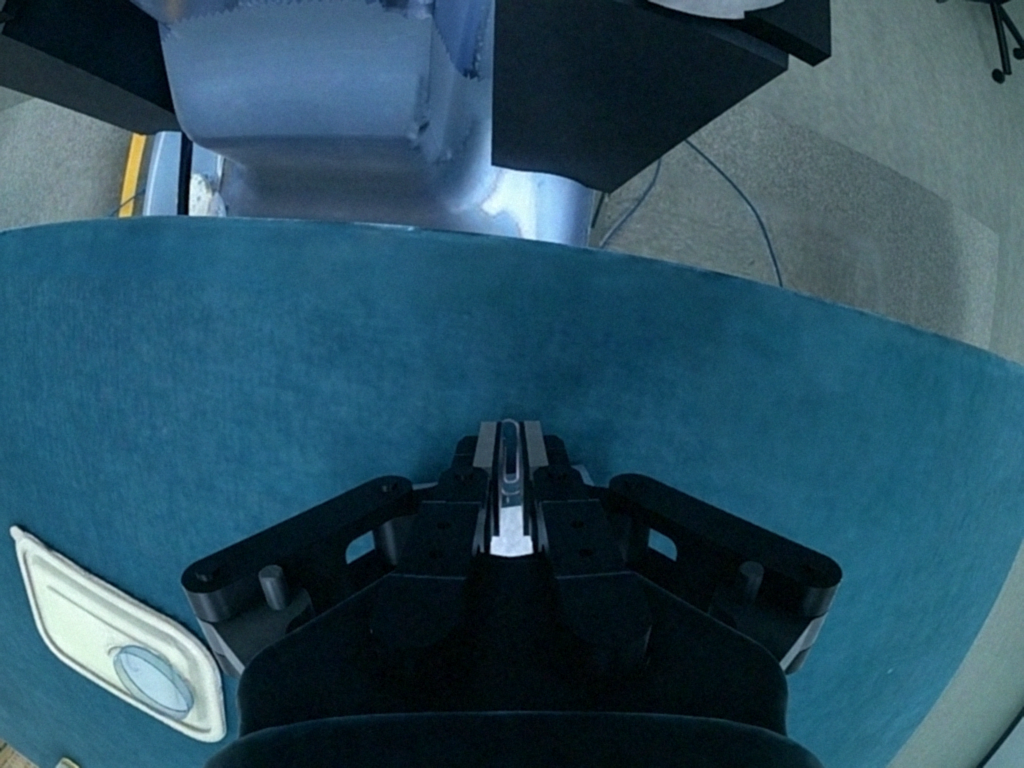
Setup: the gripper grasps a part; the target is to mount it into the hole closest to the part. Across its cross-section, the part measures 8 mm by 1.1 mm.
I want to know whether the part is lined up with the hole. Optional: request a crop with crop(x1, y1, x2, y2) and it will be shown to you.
crop(430, 370, 580, 520)
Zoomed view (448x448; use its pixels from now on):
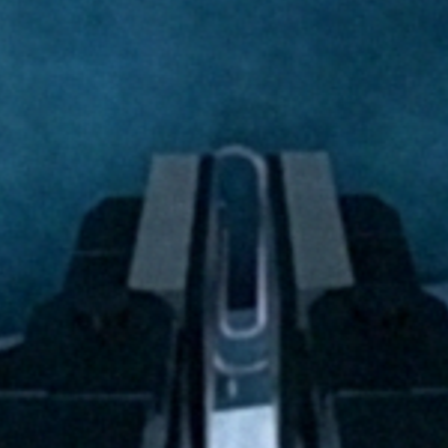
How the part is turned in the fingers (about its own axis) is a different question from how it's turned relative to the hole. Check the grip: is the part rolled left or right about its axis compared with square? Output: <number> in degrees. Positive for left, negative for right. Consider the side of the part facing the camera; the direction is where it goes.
-7
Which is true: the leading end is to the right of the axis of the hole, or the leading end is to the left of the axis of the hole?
Right
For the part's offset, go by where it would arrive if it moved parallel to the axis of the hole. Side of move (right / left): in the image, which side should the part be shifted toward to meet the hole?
Left
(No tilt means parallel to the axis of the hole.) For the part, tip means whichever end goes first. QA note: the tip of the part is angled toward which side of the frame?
Left
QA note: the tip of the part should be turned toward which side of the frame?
Right
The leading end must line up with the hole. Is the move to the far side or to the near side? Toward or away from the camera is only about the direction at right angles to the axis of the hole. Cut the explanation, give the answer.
Far side
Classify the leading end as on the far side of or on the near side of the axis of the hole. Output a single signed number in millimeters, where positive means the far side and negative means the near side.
-2
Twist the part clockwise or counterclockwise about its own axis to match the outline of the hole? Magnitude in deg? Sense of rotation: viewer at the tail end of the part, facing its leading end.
Clockwise, 4 degrees
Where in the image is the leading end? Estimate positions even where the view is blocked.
[242, 375]
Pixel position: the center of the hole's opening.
[180, 393]
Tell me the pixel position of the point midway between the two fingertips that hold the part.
[242, 259]
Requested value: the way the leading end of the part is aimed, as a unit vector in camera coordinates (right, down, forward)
[0.01, 0.98, 0.18]
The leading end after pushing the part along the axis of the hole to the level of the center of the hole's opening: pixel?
[245, 393]
